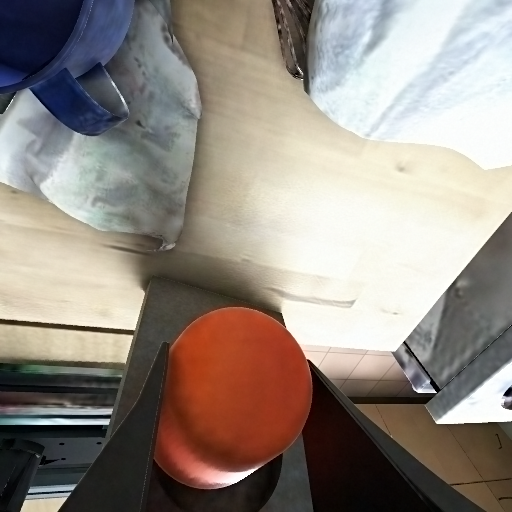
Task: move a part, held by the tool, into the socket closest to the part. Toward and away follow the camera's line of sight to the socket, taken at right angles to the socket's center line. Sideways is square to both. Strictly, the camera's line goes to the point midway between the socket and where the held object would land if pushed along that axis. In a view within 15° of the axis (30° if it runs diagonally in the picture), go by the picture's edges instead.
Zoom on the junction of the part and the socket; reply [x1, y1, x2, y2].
[60, 232, 340, 512]
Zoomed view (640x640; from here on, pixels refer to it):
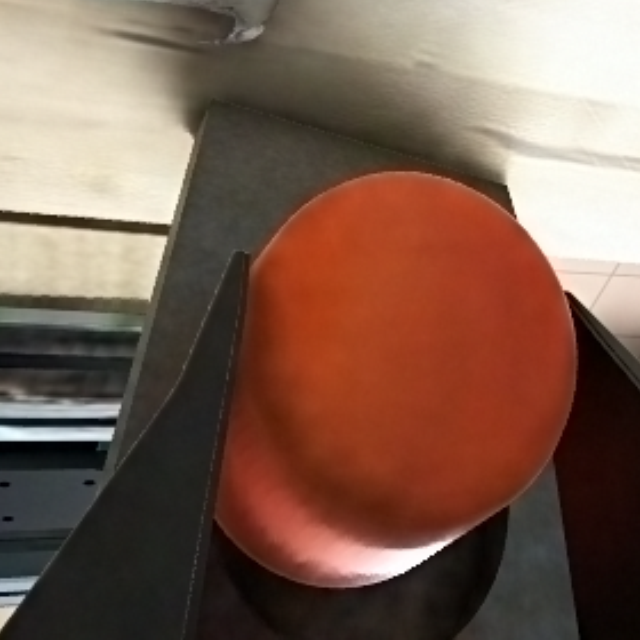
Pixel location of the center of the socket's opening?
(368, 448)
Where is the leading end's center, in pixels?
(353, 383)
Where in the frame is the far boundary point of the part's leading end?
(443, 277)
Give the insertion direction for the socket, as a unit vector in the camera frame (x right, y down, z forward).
[-0.47, 0.77, 0.43]
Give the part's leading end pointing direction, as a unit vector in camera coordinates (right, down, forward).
[-0.33, 0.66, 0.67]
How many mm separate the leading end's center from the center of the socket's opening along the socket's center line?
11 mm
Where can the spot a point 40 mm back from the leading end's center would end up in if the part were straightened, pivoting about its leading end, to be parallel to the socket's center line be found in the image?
(432, 279)
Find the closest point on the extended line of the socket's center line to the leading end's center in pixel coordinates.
(389, 424)
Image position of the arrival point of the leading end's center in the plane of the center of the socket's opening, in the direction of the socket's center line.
(334, 409)
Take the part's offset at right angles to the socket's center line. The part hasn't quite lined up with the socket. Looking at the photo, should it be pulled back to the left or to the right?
It should be pulled back to the right.
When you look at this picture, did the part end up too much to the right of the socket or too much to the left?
left
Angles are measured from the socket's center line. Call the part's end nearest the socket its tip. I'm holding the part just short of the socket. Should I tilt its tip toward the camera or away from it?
Toward the camera.
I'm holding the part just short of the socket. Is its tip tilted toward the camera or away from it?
Away from the camera.
